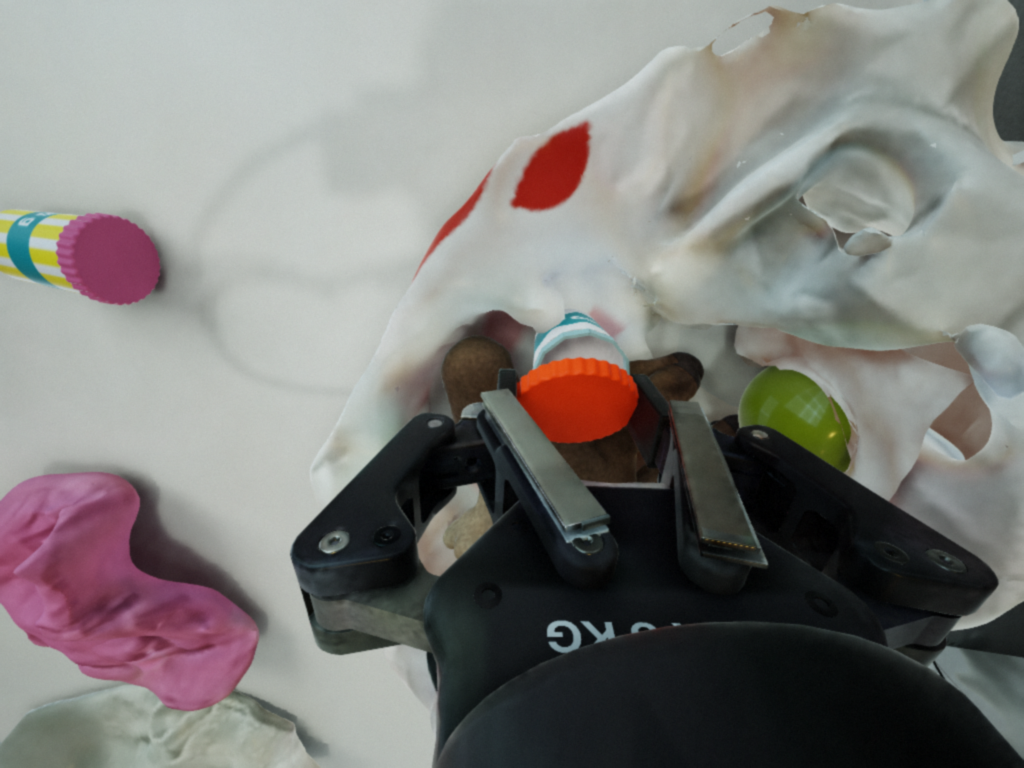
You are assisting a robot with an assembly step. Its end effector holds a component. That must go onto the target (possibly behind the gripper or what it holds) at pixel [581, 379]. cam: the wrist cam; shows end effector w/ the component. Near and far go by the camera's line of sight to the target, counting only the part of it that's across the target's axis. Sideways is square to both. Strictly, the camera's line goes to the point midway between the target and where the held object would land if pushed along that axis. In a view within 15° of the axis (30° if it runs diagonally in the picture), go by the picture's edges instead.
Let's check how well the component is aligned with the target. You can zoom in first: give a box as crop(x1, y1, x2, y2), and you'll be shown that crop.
crop(410, 260, 670, 520)
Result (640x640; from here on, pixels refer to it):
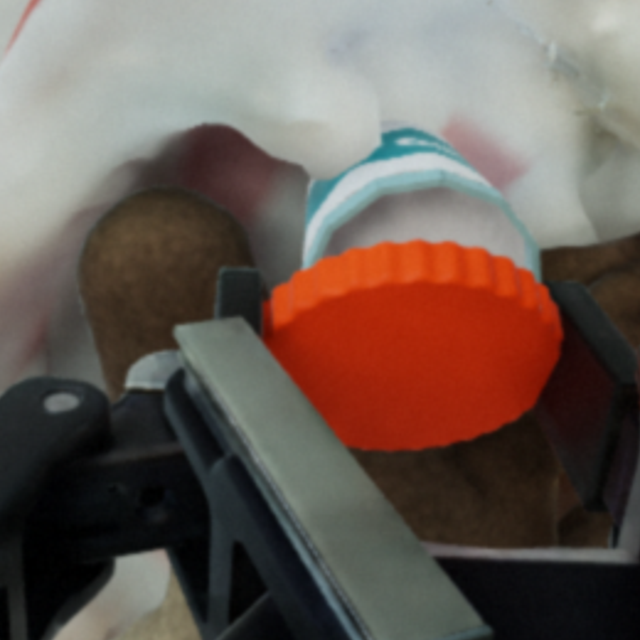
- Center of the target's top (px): (422,293)
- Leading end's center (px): (401,338)
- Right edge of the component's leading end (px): (558,310)
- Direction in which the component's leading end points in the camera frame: [0.01, -0.79, 0.61]
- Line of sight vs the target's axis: 27.8°
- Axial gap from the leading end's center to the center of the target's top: 0.020 m
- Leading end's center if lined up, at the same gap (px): (441,345)
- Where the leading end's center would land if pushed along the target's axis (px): (385,286)
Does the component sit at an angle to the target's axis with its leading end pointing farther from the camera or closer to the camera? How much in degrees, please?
23.8° closer
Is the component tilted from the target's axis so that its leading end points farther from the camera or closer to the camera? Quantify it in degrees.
23.8° closer
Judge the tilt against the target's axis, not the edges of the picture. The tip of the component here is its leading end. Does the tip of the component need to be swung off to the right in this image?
No.
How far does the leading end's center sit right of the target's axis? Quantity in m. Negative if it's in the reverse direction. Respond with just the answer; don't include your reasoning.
-0.006
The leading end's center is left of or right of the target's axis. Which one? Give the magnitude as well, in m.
0.006 m left
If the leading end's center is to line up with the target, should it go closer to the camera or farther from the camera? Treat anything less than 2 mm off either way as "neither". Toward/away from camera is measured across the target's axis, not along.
Farther
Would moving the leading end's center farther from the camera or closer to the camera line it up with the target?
Farther
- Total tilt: 25.6°
